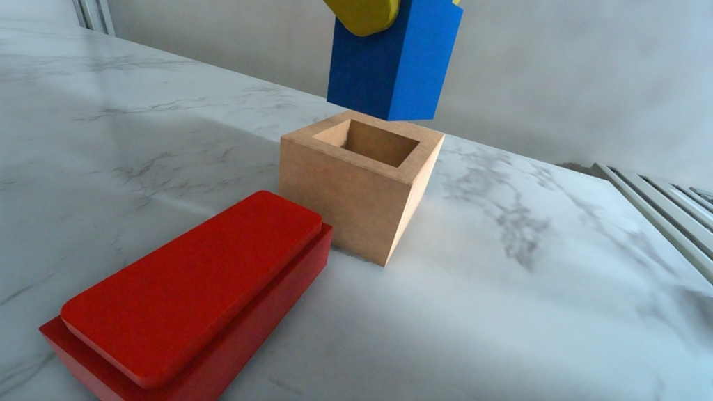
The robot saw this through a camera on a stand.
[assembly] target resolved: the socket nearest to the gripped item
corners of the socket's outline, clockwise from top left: (310, 136), (350, 118), (420, 141), (397, 168)
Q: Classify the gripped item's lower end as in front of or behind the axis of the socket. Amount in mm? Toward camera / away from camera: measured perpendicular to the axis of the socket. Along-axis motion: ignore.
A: 0.4 mm behind
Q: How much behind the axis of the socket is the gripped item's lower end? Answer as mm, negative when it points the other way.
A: 0.4
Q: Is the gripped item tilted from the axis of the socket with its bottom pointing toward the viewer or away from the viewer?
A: toward
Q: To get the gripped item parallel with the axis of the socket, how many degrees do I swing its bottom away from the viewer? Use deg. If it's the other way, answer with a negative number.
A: 6
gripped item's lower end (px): (380, 110)
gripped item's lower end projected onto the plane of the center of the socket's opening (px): (374, 139)
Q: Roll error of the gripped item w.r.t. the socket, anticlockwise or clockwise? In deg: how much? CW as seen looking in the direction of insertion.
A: 20° clockwise
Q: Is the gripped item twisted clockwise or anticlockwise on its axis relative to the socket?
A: clockwise
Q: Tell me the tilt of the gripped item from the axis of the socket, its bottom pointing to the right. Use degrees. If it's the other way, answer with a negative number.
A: 2
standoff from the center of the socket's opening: 12.5 mm
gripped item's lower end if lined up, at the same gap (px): (376, 110)
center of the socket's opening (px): (370, 139)
